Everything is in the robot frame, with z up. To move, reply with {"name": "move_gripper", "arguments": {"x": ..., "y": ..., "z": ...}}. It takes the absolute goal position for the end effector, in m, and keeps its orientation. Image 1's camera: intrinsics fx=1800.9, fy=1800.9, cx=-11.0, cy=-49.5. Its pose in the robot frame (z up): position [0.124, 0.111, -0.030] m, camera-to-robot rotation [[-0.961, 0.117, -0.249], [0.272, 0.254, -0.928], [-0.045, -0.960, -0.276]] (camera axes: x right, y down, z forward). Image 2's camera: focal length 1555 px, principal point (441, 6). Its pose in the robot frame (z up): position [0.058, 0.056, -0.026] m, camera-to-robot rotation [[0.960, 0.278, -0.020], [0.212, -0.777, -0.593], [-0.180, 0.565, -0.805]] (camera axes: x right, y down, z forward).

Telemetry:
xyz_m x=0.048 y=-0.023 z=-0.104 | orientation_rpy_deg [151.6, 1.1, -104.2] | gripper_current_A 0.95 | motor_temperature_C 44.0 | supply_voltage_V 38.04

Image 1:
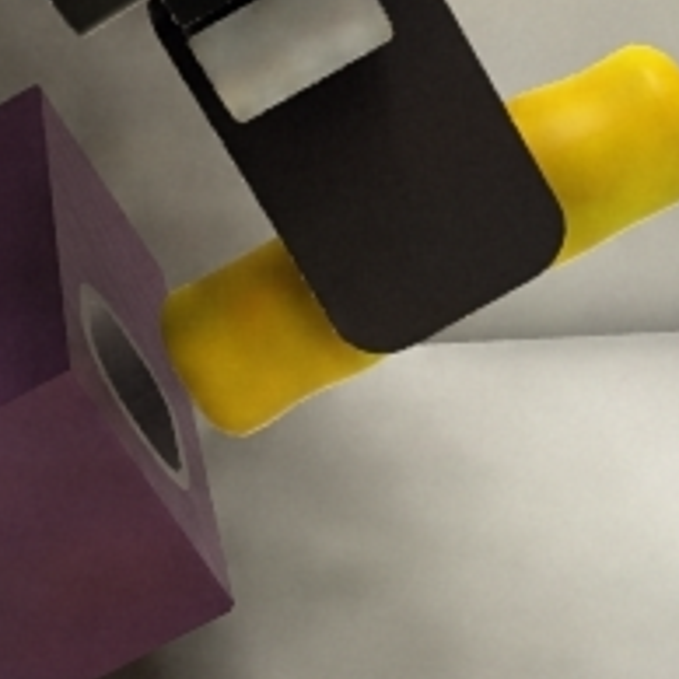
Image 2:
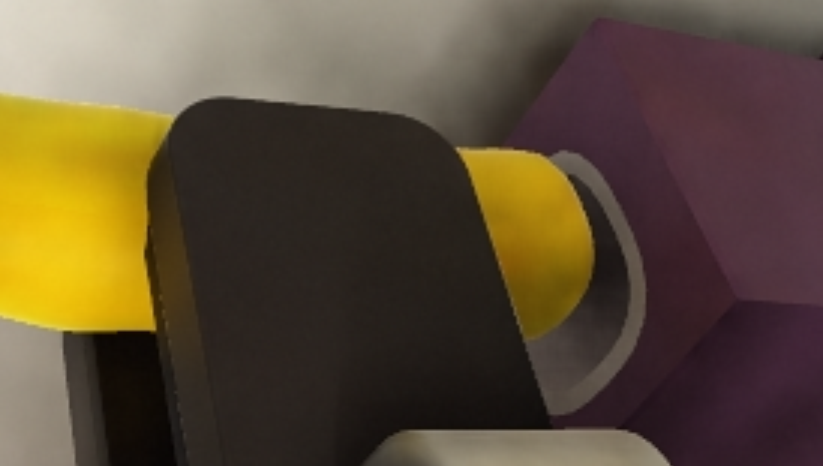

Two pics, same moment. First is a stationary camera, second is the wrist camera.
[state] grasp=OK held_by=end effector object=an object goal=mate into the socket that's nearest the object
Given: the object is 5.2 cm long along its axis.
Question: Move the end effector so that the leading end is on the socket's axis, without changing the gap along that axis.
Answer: {"name": "move_gripper", "arguments": {"x": 0.045, "y": -0.030, "z": -0.106}}

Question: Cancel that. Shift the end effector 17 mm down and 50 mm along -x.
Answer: {"name": "move_gripper", "arguments": {"x": -0.002, "y": -0.023, "z": -0.121}}
